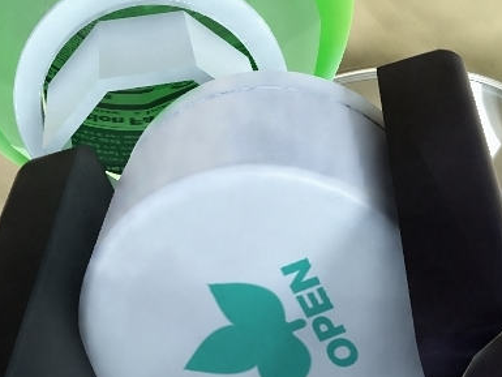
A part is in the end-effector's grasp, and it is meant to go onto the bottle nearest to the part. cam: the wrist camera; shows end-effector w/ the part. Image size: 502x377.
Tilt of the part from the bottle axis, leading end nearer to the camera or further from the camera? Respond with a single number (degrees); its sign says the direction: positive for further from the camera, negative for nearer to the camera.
3
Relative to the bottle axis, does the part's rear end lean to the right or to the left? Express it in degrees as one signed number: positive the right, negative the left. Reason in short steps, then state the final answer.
Leading end at (275, 212)
20 mm back along its center line: (263, 333)
If it were straight, that would be at (314, 336)
The difference has a component of 48.9 px to the left
At about 12.61 px/mm, that's 48.9 / 12.61 = 3.9 mm
Its rear end leans asin(3.9 / 20) = 11° that way, so its leading end points to the right
Final answer: -11
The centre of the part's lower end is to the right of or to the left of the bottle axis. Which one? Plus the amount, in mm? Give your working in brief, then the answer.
Leading end at (275, 212), bottle at (164, 175)
Gap along the axis ≈ 8.3 mm
Pushed straight on, it lands at (262, 172)
Its miss has a component of 96.7 px to the right
Scale that way ≈ 9.76 px/mm
Offset = 96.7 / 9.76 = 9.9 mm
Final answer: Right, 9.9 mm
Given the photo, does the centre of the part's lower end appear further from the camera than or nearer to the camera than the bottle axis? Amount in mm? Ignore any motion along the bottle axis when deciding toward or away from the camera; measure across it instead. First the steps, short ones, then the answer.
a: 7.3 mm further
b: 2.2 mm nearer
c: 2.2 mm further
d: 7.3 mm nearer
Leading end at (275, 212), bottle at (164, 175)
Gap along the axis ≈ 8.3 mm
Pushed straight on, it lands at (262, 172)
Its miss has a component of 19.3 px further from the camera
Scale that way ≈ 8.59 px/mm
Offset = 19.3 / 8.59 = 2.2 mm
Final answer: c
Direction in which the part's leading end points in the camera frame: [0.04, -0.38, 0.92]
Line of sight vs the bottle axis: 28 degrees
